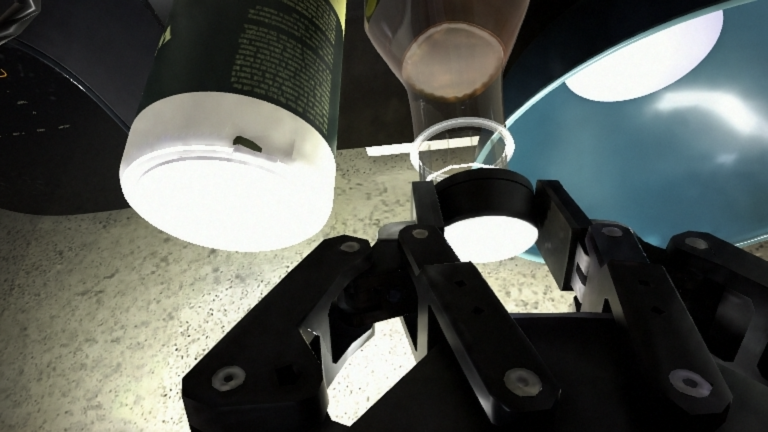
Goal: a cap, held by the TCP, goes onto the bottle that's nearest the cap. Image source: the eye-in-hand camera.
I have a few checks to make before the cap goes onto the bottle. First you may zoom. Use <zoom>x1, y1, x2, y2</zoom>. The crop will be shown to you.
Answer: <zoom>320, 130, 540, 350</zoom>
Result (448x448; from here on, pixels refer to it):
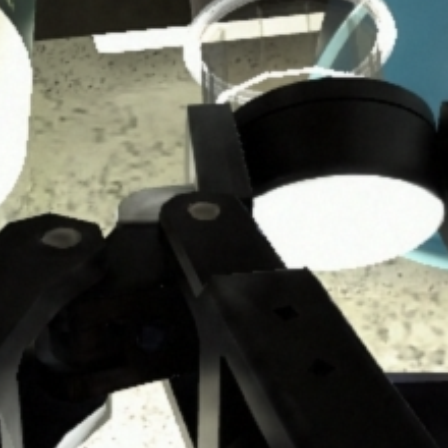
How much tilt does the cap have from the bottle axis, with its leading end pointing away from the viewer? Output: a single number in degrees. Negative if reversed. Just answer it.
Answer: 1
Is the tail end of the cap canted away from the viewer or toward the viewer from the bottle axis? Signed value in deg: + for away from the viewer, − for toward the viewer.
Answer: -1
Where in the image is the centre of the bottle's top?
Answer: (295, 121)
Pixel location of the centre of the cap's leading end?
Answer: (323, 137)
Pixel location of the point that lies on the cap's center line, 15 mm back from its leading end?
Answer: (332, 211)
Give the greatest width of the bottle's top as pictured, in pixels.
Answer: 185 px
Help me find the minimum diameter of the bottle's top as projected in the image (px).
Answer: 97 px
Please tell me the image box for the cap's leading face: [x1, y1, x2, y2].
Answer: [215, 73, 434, 190]
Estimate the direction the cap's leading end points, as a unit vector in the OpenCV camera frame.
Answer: [-0.01, -0.86, 0.51]
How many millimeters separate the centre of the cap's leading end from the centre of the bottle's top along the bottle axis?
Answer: 3.0 mm
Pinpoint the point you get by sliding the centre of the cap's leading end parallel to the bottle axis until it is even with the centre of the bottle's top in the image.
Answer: (321, 123)
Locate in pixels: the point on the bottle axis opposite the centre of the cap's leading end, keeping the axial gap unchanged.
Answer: (296, 135)
